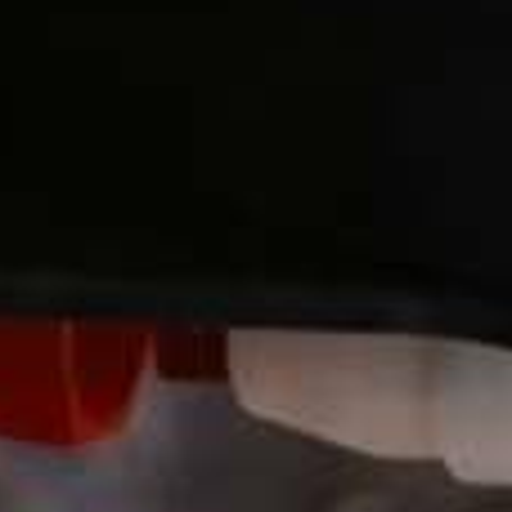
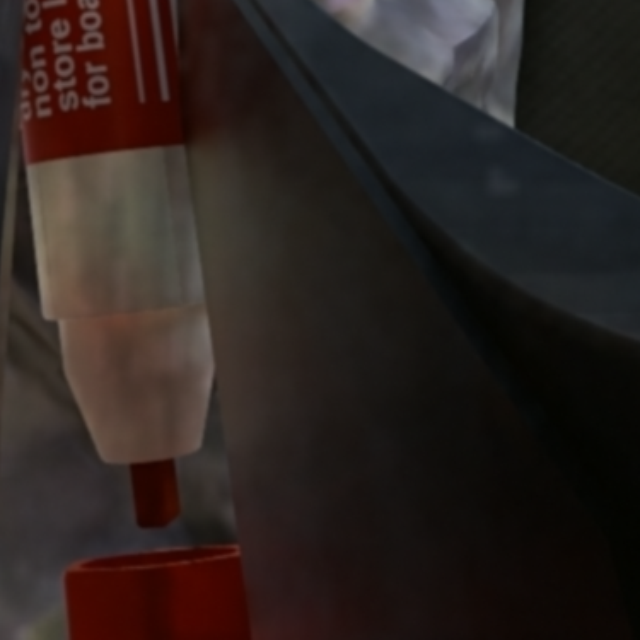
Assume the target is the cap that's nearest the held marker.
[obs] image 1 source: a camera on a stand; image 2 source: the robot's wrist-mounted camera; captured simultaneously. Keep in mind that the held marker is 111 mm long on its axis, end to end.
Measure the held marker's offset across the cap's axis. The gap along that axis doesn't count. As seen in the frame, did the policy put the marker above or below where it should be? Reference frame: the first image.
Below
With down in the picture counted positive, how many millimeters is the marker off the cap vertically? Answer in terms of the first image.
1 mm
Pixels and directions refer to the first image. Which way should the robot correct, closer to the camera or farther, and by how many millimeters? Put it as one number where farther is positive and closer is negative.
-1 mm
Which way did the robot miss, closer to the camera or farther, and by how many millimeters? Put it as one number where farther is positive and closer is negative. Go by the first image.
+1 mm
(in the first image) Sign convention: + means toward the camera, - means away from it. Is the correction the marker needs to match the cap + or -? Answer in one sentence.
The correction is +.
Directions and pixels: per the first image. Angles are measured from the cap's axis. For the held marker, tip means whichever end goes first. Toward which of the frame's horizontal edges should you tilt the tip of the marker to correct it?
Toward the top edge
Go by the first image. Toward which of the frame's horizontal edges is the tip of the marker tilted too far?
Toward the bottom edge
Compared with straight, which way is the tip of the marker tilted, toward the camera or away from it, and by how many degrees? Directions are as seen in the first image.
Away from the camera, 4°
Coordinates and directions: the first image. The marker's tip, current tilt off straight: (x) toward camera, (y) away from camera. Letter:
y
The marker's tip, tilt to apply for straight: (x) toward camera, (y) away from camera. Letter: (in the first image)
x
